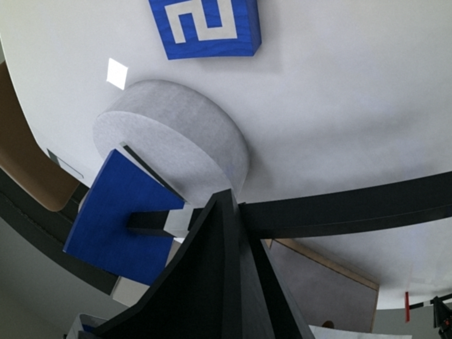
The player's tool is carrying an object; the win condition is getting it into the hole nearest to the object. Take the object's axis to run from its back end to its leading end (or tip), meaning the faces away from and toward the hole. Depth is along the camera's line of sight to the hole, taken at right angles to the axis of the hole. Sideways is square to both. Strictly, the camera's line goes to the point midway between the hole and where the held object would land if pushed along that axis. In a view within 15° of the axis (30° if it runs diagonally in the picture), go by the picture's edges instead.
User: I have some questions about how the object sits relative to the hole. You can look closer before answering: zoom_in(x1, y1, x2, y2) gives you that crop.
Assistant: zoom_in(40, 59, 320, 339)
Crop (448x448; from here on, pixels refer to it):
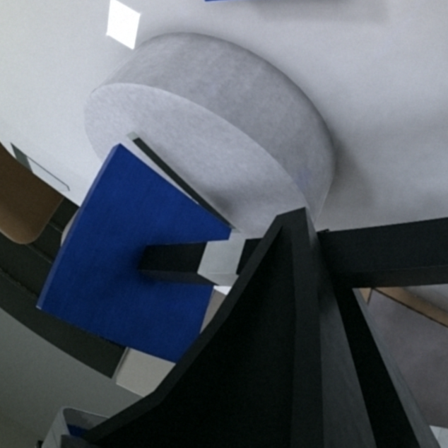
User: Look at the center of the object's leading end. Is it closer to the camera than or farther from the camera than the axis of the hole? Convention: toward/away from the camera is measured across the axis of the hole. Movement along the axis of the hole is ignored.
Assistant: closer
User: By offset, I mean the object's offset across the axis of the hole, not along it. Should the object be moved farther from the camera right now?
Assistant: Yes
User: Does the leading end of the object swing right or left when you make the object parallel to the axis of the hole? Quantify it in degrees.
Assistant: right, 7°
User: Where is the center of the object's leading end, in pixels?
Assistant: (176, 191)
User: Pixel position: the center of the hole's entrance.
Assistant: (186, 188)
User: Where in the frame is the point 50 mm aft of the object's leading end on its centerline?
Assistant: (138, 288)
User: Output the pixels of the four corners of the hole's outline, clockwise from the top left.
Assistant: (131, 140), (139, 137), (236, 228), (226, 228)
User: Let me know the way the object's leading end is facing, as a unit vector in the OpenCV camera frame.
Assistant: [0.20, -0.81, 0.55]
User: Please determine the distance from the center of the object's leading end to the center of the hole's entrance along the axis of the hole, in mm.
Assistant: 10 mm
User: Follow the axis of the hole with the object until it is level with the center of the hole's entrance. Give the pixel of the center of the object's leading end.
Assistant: (186, 175)
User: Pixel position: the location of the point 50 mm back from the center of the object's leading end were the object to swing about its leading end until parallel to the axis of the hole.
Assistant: (124, 281)
